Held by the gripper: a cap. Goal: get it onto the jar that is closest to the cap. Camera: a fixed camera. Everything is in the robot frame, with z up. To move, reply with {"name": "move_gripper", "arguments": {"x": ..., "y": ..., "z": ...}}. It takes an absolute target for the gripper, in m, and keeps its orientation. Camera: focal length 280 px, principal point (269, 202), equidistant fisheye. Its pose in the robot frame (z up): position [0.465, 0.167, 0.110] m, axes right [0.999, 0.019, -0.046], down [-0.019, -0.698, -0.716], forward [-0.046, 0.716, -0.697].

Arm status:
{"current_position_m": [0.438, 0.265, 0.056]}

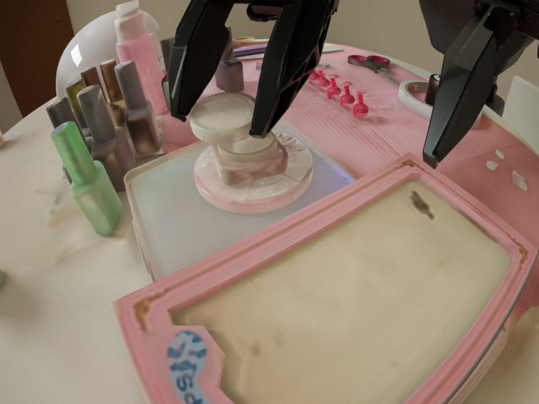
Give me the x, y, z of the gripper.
[0.438, 0.265, 0.056]
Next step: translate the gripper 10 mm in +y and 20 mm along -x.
{"name": "move_gripper", "arguments": {"x": 0.418, "y": 0.275, "z": 0.056}}
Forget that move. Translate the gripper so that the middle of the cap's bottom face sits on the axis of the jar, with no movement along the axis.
{"name": "move_gripper", "arguments": {"x": 0.446, "y": 0.263, "z": 0.056}}
